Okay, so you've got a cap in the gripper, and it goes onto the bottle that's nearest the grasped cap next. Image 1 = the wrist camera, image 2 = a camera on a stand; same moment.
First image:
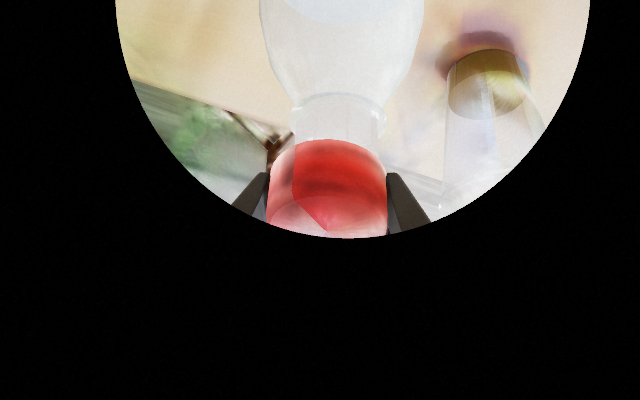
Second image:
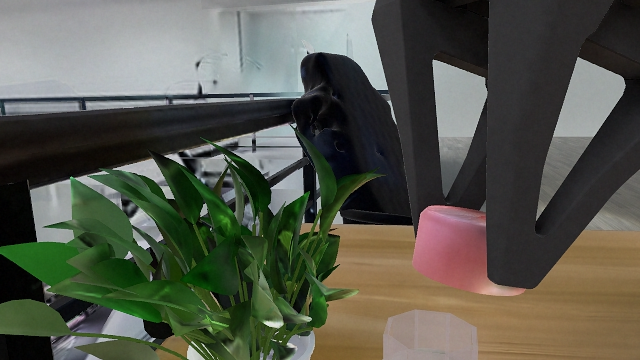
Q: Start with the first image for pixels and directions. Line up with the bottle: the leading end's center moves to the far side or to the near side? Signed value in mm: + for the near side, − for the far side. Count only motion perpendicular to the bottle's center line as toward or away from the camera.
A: -13.5

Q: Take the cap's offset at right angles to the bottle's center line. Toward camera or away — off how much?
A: 13.5 mm toward the camera.

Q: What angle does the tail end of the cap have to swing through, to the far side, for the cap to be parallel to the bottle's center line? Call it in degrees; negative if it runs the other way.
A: +10
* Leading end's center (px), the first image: (328, 180)
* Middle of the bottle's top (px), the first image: (336, 162)
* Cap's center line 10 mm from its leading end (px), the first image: (327, 209)
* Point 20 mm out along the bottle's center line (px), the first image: (335, 220)
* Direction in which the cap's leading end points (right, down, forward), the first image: [0.03, -0.79, 0.61]
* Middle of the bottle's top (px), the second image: (430, 330)
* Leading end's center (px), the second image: (466, 274)
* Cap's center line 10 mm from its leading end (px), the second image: (473, 241)
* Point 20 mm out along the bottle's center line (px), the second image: (431, 264)
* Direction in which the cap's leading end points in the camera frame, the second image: [-0.15, 0.98, 0.13]
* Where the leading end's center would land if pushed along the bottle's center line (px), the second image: (465, 319)
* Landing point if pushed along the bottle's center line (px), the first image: (329, 137)

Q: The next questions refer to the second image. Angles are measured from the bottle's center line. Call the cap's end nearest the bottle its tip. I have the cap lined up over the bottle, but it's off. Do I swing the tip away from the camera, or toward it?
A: Away from the camera.

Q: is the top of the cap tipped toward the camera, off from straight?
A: no

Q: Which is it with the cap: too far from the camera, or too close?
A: Too far from the camera, 9.6 mm.

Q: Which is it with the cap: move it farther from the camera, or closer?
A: Move it closer to the camera, 9.6 mm.
